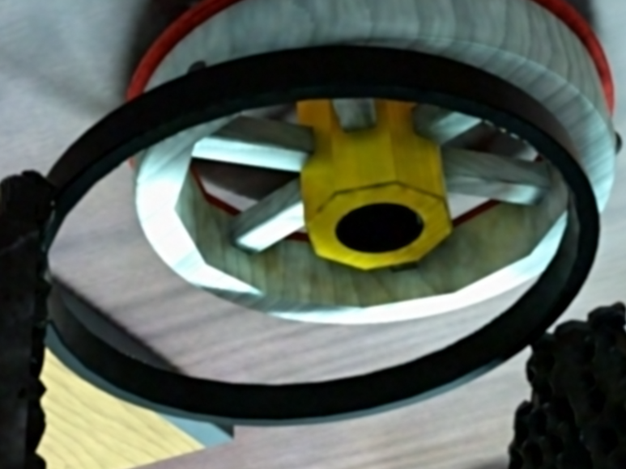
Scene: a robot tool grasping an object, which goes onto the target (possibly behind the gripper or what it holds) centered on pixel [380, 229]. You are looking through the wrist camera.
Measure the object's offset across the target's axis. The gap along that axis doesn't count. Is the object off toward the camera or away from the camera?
toward the camera

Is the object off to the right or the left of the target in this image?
The left

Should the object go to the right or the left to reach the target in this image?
The right

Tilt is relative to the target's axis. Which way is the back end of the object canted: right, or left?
It's canted right.

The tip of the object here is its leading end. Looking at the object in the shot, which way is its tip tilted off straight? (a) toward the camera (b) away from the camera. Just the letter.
b
